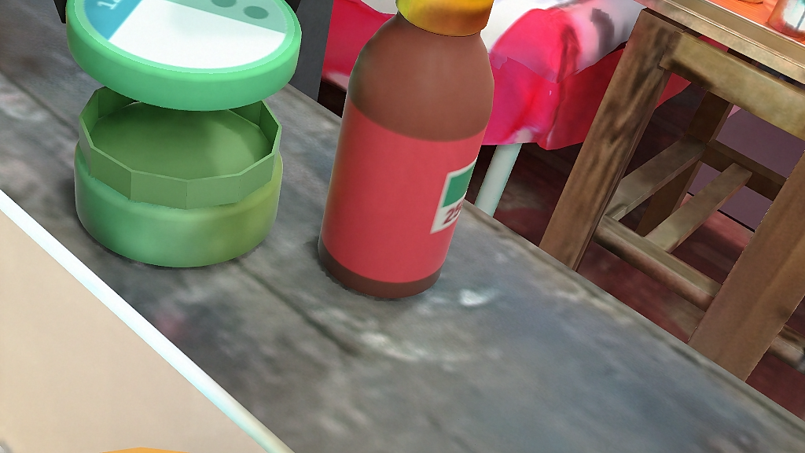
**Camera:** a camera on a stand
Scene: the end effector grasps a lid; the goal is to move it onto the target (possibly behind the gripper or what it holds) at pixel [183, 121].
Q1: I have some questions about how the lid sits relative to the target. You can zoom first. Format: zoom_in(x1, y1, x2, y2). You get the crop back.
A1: zoom_in(0, 0, 390, 390)
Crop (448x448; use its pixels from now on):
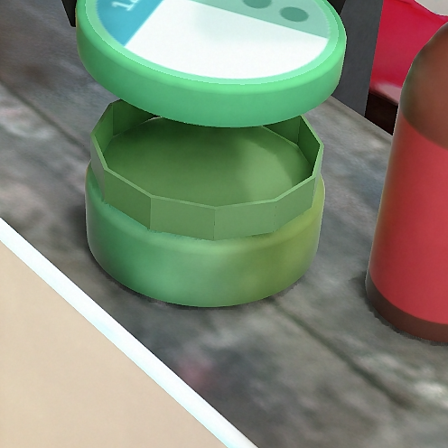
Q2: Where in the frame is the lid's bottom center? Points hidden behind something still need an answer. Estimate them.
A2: [213, 54]
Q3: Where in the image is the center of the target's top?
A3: [211, 139]
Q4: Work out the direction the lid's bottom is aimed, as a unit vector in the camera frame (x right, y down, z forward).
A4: [-0.23, 0.72, 0.65]
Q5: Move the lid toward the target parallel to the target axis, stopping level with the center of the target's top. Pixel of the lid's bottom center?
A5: [209, 127]
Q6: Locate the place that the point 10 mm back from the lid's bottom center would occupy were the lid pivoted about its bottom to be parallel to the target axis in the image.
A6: [214, 28]
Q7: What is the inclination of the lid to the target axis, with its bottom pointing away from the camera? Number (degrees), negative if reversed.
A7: 3.1
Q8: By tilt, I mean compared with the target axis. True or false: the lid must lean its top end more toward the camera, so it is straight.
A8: False
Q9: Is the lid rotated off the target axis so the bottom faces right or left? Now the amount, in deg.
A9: 1.0 degrees left
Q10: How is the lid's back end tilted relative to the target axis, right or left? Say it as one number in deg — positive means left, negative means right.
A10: -1.0
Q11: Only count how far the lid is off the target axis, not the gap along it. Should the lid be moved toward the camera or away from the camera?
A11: toward the camera
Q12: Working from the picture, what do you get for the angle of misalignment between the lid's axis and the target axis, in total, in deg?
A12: 3.3
